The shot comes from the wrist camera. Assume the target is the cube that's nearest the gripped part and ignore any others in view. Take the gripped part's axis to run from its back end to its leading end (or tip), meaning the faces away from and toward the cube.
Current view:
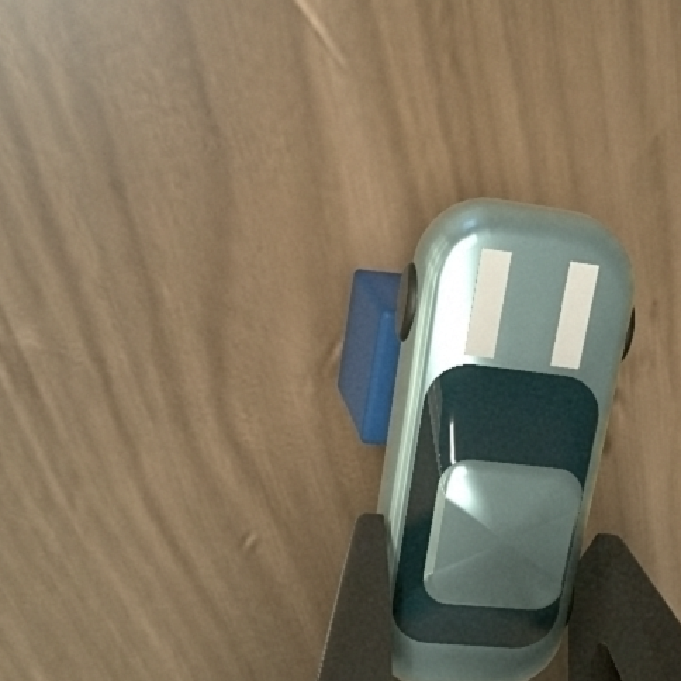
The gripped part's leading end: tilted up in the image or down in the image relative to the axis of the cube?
Down
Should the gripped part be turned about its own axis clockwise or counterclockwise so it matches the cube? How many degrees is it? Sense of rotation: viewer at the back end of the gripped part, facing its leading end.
Counterclockwise, 1 deg
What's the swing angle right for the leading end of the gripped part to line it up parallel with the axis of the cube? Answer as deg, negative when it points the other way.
-7
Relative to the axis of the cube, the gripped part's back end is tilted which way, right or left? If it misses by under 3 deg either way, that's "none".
Left
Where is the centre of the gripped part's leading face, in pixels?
(481, 445)
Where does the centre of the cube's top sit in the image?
(440, 385)
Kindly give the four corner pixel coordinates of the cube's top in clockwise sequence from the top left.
(380, 309), (523, 321), (493, 451), (359, 448)
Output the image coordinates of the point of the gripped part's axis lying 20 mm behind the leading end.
(512, 489)
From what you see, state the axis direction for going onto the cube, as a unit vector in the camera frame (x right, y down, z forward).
[-0.27, -0.46, 0.85]
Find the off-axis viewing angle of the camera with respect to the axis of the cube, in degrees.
29 deg
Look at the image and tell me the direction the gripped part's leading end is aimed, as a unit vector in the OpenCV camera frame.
[-0.15, -0.28, 0.95]
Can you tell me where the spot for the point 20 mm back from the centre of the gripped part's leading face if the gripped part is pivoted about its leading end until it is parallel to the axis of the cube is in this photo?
(528, 514)
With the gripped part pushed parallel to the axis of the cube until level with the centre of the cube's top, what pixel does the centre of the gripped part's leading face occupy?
(440, 386)
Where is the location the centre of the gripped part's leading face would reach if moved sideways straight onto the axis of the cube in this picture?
(482, 444)
